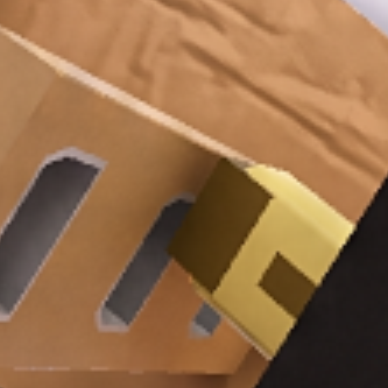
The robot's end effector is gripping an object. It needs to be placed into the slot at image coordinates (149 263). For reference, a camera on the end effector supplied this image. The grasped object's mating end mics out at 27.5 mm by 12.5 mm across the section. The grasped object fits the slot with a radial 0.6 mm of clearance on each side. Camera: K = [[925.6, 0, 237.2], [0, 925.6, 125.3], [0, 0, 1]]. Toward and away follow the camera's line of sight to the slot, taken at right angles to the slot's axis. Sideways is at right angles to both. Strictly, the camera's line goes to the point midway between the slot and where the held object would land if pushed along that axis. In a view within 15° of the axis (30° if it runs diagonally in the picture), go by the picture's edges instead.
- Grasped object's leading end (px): x=213, y=208
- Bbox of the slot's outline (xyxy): [101, 200, 200, 326]
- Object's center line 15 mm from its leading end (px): x=262, y=251
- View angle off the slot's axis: 62°
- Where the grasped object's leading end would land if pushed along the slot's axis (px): x=197, y=196
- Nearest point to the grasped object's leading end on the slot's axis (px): x=165, y=275
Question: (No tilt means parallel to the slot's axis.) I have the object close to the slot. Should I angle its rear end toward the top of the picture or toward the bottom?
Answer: Top
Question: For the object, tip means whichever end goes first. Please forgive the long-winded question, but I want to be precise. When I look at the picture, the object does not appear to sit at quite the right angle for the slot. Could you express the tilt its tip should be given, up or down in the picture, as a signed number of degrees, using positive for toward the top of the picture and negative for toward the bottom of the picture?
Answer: -5°
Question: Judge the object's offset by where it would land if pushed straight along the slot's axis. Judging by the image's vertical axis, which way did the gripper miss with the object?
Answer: Up
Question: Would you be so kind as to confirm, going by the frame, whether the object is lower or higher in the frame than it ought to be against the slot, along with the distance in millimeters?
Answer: Higher, 16 mm
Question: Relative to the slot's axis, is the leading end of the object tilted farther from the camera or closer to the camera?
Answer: Farther
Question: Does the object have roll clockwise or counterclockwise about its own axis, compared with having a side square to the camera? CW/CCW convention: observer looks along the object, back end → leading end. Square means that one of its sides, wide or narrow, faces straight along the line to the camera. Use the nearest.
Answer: Counterclockwise
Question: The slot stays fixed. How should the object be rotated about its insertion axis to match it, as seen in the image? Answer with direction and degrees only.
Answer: clockwise 7 degrees
